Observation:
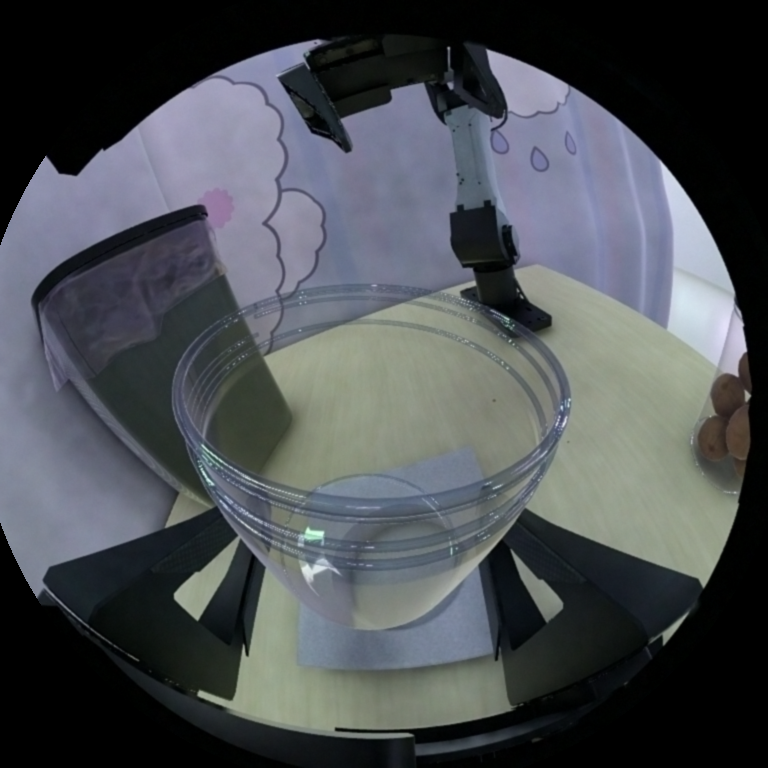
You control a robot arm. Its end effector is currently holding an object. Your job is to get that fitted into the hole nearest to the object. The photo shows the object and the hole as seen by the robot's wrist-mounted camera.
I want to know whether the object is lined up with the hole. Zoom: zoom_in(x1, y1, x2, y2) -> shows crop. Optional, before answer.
zoom_in(10, 220, 470, 680)
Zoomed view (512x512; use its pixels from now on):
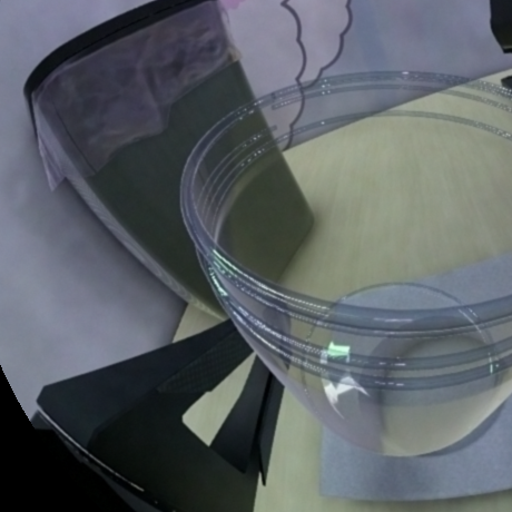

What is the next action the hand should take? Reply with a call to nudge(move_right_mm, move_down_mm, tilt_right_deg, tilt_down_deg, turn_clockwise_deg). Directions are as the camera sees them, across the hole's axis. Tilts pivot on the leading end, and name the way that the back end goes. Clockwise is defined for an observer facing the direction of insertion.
nudge(-1.1, -4.8, -22, 1, 0)
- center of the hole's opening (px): (428, 381)
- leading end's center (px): (399, 361)
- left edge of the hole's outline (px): (358, 387)
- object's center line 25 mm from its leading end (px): (400, 334)
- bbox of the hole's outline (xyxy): [357, 315, 509, 456]
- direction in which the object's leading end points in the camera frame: [-0.05, 0.83, 0.56]
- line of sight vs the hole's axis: 25°
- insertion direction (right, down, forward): [0.33, 0.77, 0.54]
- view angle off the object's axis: 23°
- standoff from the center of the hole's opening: 42.6 mm
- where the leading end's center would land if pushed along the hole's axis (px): (431, 389)
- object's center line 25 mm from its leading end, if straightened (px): (372, 335)
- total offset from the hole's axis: 4.9 mm
